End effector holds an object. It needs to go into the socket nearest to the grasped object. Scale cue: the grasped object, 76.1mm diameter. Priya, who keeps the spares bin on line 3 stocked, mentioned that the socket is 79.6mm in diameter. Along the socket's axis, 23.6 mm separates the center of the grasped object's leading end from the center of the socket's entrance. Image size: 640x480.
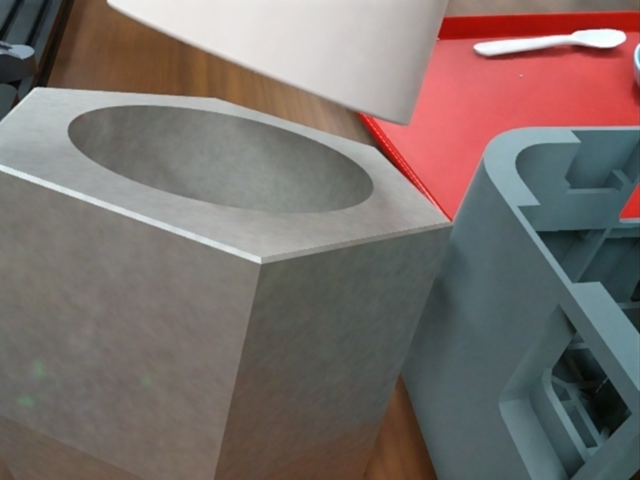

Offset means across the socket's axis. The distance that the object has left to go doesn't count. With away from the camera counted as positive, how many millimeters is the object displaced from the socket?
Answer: -3.9 mm

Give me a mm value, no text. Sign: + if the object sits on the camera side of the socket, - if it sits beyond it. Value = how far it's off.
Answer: 3.9

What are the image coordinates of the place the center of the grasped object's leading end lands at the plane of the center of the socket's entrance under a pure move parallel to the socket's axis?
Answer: [248, 158]

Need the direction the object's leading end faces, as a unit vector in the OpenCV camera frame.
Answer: [-0.37, 0.88, 0.28]

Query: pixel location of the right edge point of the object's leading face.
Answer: [403, 123]

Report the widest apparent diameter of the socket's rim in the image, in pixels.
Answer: 310

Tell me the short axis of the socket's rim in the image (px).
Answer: 90

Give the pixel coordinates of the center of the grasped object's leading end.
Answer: [266, 67]

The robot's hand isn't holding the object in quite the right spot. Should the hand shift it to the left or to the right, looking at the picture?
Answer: It should shift it to the left.

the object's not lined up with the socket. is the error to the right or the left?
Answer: to the right

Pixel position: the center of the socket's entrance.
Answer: [230, 149]

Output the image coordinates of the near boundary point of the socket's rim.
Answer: [216, 204]

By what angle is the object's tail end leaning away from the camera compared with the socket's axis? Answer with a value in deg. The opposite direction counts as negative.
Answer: 5.2
